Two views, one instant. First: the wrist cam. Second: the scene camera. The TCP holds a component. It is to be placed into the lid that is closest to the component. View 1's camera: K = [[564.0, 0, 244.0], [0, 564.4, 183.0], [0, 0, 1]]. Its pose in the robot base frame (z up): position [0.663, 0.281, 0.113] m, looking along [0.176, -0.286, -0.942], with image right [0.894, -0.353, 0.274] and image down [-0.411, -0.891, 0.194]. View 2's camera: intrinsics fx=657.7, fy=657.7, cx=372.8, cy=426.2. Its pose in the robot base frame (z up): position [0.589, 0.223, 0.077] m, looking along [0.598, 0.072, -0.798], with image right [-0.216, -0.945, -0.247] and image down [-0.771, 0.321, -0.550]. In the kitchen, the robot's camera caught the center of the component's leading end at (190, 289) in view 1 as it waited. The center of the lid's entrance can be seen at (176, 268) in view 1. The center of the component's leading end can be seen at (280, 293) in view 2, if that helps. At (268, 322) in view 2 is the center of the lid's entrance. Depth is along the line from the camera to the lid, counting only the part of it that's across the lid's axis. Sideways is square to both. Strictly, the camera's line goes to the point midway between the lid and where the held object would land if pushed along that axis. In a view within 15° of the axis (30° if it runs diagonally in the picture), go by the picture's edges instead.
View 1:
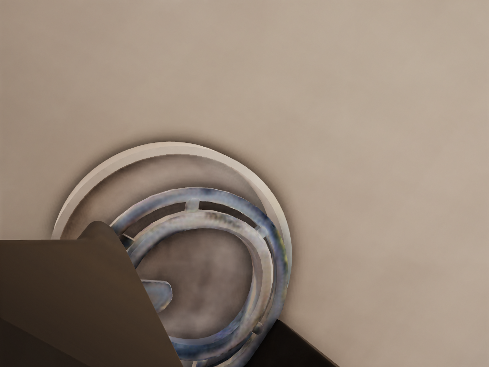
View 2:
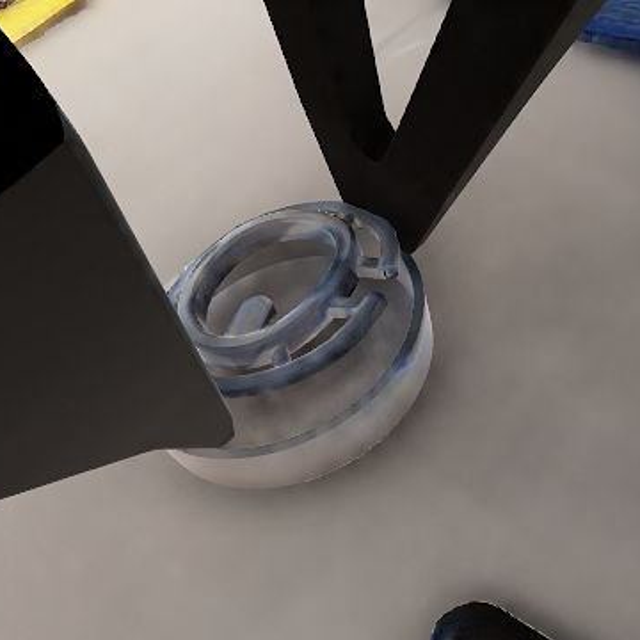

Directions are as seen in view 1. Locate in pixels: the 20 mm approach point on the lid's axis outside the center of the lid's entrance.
(196, 310)
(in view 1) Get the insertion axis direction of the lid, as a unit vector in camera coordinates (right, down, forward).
[-0.27, -0.19, 0.94]
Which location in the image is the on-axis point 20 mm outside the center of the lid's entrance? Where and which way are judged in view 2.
(208, 215)
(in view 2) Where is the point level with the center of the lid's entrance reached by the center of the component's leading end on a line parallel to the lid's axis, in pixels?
(289, 311)
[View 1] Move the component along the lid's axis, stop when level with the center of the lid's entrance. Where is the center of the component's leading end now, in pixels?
(186, 282)
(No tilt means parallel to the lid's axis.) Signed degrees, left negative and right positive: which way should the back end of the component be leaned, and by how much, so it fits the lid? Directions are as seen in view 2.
+3°
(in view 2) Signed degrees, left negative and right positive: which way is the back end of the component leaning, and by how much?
-3°
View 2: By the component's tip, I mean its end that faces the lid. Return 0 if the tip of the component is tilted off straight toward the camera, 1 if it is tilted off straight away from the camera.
0
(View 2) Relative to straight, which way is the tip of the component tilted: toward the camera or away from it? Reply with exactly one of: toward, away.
toward
